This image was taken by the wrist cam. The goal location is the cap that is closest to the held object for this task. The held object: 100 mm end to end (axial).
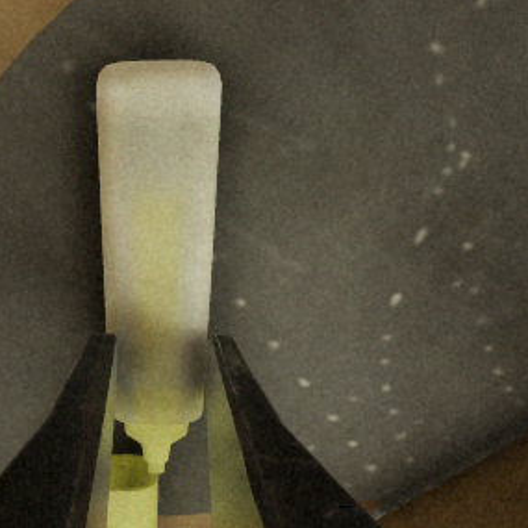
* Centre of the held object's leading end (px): (155, 471)
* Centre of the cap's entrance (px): (116, 471)
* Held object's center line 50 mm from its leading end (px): (157, 312)
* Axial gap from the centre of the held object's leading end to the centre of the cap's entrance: 2 mm
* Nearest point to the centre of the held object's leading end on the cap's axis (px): (116, 467)
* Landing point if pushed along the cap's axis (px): (155, 476)
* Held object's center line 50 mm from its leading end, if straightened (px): (157, 309)

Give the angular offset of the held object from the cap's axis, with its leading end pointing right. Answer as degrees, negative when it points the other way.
0

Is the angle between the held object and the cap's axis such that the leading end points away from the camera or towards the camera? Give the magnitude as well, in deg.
Away, 1°

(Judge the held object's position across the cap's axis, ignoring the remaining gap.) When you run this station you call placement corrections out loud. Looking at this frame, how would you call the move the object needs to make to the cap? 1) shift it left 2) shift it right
1

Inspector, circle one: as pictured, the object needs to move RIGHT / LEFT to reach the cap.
Left
